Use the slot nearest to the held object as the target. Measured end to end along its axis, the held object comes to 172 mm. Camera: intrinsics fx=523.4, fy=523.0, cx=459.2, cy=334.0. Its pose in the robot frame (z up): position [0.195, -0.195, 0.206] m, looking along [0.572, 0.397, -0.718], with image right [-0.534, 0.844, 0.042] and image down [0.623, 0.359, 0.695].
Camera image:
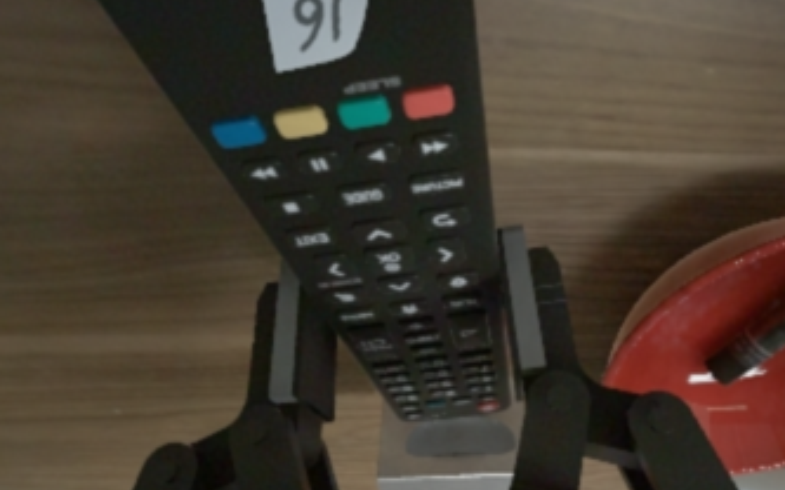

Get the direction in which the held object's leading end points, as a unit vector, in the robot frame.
[0.73, 0.63, -0.27]
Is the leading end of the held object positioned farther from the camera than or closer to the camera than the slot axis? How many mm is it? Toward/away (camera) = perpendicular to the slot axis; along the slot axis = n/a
0.2 mm closer
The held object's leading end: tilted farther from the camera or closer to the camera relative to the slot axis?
Farther
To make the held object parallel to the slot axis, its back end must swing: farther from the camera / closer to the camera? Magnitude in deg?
16° farther
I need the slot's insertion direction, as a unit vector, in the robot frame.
[0.84, 0.54, 0.00]
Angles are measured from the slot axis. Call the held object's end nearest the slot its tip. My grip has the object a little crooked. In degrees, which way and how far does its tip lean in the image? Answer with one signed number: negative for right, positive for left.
-7°
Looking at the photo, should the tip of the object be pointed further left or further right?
It should be pointed further left.
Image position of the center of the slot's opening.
(460, 436)
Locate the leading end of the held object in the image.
(455, 404)
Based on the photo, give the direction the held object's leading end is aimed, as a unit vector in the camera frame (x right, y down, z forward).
[0.13, 0.50, 0.86]
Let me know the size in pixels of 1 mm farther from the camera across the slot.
2.0
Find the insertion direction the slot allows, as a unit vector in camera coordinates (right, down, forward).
[0.00, 0.72, 0.70]
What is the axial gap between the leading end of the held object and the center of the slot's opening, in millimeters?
21.7
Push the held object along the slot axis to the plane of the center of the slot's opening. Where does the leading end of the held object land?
(455, 436)
